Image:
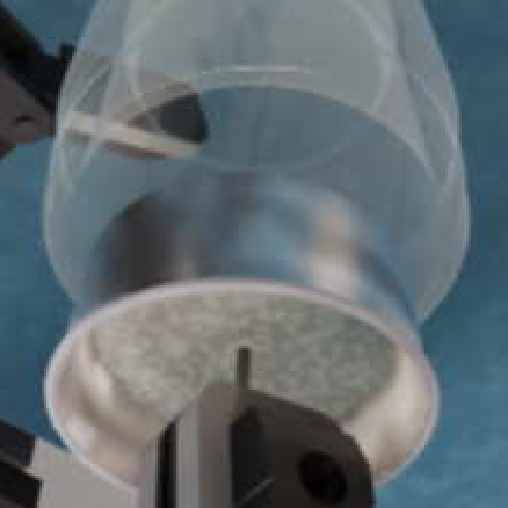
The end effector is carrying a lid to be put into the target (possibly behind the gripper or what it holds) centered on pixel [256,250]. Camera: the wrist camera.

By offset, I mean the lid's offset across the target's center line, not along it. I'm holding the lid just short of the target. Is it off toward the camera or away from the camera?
It's off away from the camera.
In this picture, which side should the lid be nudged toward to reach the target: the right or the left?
It should be nudged toward the right.
